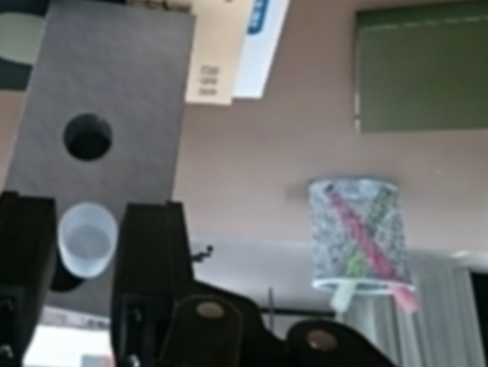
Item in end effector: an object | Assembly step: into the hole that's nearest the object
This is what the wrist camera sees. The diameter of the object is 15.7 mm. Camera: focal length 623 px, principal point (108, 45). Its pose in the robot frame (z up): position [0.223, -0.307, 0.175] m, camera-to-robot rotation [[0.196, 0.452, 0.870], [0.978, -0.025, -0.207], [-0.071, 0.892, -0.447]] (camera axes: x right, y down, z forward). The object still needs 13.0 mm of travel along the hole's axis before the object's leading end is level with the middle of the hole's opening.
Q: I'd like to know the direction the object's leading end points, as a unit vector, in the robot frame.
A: [0.97, -0.24, 0.00]

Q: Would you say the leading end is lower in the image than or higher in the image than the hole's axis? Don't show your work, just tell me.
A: higher

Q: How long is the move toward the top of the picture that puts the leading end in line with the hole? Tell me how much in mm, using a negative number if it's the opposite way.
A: -2.1

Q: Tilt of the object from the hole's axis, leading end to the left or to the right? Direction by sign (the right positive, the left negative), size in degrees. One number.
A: -4

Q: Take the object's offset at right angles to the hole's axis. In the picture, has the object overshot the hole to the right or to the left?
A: It has overshot to the right.

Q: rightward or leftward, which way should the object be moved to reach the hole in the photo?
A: leftward

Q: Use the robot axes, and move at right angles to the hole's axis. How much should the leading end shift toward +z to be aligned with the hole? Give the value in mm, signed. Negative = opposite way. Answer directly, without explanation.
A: 2.7

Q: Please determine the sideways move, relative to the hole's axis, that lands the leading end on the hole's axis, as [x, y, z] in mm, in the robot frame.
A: [-1.4, -8.4, 2.7]

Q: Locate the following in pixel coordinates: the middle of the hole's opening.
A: (62, 263)

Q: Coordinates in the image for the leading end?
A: (86, 250)

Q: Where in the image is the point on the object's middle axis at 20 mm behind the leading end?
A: (87, 239)

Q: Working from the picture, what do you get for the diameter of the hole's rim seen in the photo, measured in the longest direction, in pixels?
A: 57

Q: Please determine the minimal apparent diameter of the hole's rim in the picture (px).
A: 53

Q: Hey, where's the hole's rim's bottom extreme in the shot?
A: (61, 292)

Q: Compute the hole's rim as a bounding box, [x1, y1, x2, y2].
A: [35, 235, 89, 292]

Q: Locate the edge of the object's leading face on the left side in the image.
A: (61, 250)

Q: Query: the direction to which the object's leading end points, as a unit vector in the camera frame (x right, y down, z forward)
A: [-0.04, 0.44, 0.89]

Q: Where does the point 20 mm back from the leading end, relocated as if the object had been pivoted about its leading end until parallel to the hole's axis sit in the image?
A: (82, 239)

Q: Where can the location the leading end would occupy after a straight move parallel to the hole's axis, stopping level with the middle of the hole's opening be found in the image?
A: (89, 256)

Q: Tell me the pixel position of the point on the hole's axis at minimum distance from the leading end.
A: (58, 257)
